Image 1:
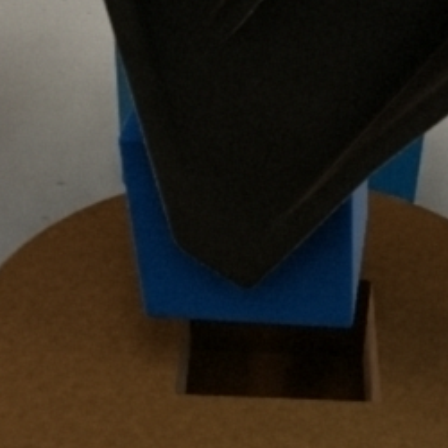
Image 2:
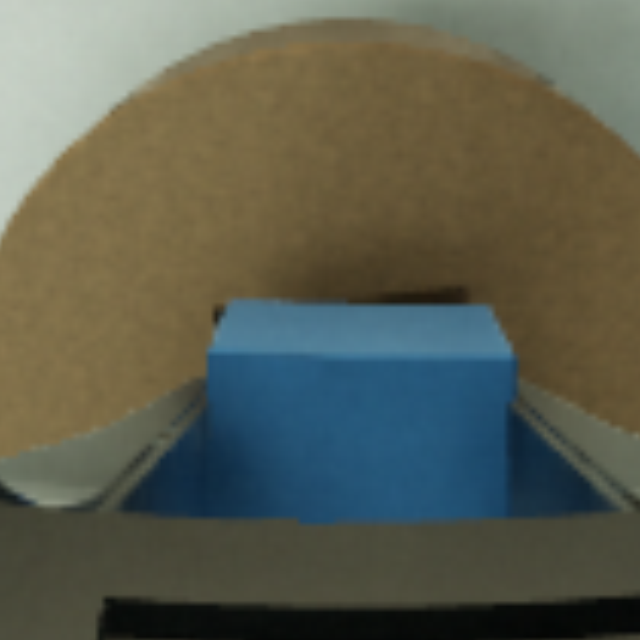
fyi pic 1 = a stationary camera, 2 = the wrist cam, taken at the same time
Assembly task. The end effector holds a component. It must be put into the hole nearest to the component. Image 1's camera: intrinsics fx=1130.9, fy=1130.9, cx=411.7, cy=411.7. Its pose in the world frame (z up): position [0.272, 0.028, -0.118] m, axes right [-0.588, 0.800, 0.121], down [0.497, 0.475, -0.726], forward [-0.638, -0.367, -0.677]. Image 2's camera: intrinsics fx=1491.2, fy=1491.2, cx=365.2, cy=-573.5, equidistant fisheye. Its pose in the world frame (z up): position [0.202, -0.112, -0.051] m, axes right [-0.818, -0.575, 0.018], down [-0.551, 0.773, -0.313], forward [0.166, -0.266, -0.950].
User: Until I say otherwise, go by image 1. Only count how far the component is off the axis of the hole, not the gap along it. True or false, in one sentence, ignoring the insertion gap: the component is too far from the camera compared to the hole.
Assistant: True, it is too far from the camera.

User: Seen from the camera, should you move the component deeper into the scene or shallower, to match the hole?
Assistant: Shallower

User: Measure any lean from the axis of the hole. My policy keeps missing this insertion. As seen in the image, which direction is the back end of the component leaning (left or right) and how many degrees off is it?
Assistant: Left, 5 degrees

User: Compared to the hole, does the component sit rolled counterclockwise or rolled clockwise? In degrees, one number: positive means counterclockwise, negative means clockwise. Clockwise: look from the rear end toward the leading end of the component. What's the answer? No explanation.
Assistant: -7

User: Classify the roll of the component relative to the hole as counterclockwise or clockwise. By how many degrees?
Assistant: Clockwise, 7 degrees

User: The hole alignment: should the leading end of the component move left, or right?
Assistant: Right

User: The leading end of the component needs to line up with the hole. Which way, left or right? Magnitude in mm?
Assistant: Right, 3.1 mm
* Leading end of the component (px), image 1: [262, 263]
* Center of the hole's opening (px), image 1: [280, 333]
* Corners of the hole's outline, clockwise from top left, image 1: [188, 270], [371, 280], [381, 402], [174, 394]
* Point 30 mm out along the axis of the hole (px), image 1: [289, 167]
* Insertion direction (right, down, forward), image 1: [-0.12, 0.73, 0.68]
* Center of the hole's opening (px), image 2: [351, 412]
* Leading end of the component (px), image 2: [356, 423]
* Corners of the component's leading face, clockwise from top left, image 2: [228, 298], [489, 303], [482, 537], [223, 532]
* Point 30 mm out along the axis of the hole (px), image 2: [353, 503]
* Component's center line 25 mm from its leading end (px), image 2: [358, 485]
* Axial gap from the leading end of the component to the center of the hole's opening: 12.7 mm
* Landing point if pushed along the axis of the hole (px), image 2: [354, 389]
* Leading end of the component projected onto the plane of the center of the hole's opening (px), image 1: [260, 329]

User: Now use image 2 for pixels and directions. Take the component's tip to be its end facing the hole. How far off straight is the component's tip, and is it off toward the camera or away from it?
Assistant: 5°, away from the camera
